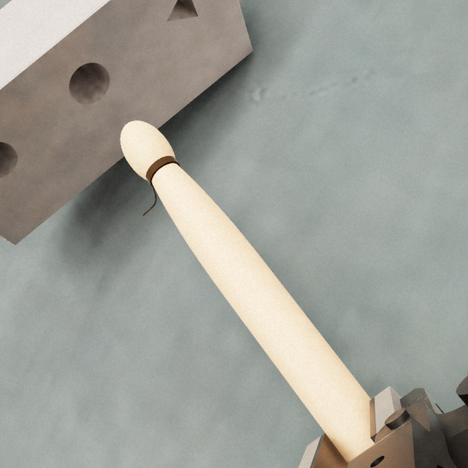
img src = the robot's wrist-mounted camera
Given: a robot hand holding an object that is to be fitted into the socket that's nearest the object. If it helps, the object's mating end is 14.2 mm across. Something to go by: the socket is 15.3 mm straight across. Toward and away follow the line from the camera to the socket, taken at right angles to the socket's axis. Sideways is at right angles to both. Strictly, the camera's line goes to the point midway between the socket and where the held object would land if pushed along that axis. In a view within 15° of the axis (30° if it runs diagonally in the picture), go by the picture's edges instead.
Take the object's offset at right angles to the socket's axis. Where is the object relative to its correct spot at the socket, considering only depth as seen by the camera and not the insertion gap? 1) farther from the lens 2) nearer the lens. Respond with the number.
2
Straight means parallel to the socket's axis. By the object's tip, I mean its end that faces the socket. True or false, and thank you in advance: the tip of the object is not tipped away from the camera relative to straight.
True
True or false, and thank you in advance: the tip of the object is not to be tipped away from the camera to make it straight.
False
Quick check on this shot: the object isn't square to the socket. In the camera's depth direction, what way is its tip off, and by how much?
Toward the camera, 9°
